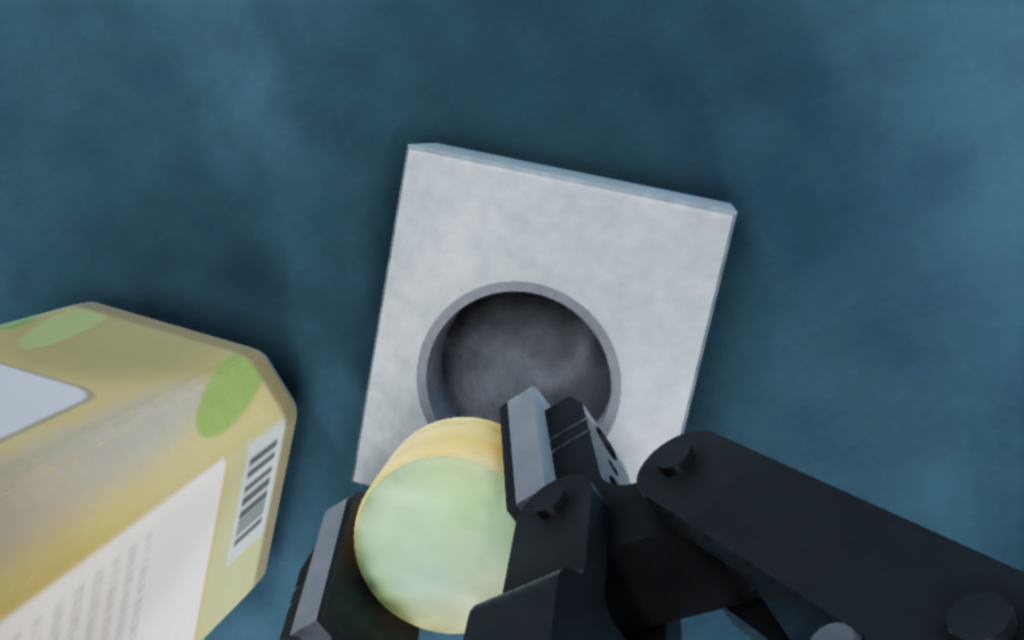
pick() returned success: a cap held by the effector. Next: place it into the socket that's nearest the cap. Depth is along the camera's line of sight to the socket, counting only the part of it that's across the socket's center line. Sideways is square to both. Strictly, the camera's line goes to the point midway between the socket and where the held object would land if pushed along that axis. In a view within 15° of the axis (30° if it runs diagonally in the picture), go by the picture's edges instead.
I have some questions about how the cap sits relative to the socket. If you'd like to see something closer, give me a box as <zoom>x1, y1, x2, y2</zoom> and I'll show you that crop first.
<zoom>190, 50, 780, 640</zoom>
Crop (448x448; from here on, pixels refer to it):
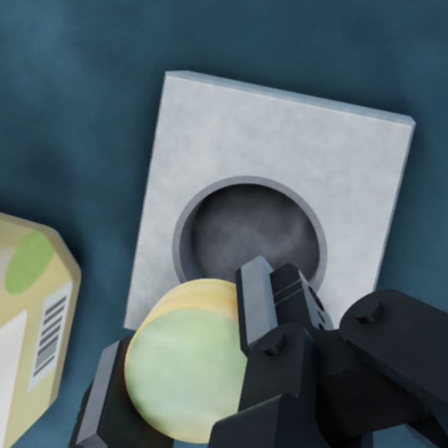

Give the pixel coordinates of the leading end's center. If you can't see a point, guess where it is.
(211, 342)

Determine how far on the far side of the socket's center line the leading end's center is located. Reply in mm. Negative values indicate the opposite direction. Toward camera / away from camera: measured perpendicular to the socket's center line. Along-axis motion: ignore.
21

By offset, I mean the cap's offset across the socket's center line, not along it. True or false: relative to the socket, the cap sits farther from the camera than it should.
True

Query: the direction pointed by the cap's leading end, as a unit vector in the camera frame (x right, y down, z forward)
[0.10, -0.18, 0.98]

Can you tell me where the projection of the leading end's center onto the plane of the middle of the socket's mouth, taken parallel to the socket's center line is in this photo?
(219, 327)

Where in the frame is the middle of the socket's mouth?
(248, 253)

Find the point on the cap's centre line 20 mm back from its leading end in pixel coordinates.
(197, 376)

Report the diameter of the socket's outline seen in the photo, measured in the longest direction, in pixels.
142 px

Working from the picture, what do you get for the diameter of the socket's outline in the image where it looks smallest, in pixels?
135 px

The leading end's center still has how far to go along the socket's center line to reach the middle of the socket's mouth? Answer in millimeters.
10 mm
